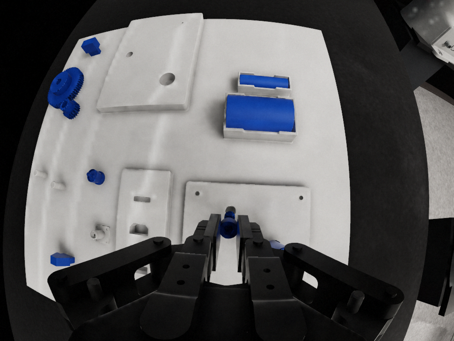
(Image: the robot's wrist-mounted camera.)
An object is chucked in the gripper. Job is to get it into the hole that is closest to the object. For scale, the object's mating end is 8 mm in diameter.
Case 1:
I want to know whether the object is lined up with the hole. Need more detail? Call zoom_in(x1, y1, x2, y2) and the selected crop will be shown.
zoom_in(190, 170, 290, 270)
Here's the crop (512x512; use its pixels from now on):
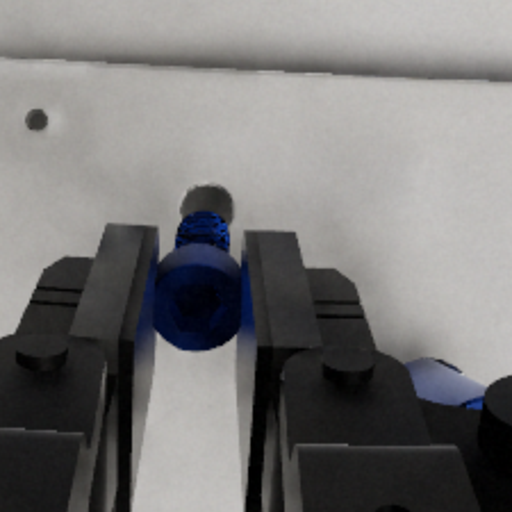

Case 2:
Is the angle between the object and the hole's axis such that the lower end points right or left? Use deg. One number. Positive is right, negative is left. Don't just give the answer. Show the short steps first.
Lower end at (203, 234)
20 mm back along its center line: (198, 284)
If it were straight, that would be at (203, 234)
The difference has a component of 4.6 px left
At about 7.46 px/mm, that's 4.6 / 7.46 = 0.6 mm
Its top leans asin(0.6 / 20) = 2° that way, so its lower end points right
=> 2

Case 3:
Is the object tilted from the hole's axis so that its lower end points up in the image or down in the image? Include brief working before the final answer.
Lower end at (203, 234)
20 mm back along its center line: (198, 284)
If it were straight, that would be at (203, 234)
The difference has a component of 50.8 px down in the image
At about 7.39 px/mm, that's 50.8 / 7.39 = 6.9 mm
Its top leans asin(6.9 / 20) = 20° that way, so its lower end points up in the image
=> up

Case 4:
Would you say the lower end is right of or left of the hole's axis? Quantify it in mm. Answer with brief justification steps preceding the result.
Lower end at (203, 234), hole at (206, 209)
Gap along the axis ≈ 11.7 mm
Pushed straight in, it lands at (202, 235)
Its miss has a component of 3.8 px left
Scale that way ≈ 6.14 px/mm
Offset = 3.8 / 6.14 = 0.6 mm
=> 0.6 mm left

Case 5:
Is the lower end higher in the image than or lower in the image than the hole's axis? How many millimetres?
4.2 mm lower

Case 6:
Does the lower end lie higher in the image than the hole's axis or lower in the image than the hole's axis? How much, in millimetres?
4.2 mm lower

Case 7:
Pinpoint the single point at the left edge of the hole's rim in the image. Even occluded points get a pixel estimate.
(179, 209)

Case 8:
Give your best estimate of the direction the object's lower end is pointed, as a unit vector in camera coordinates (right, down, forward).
[0.04, -0.13, 0.99]
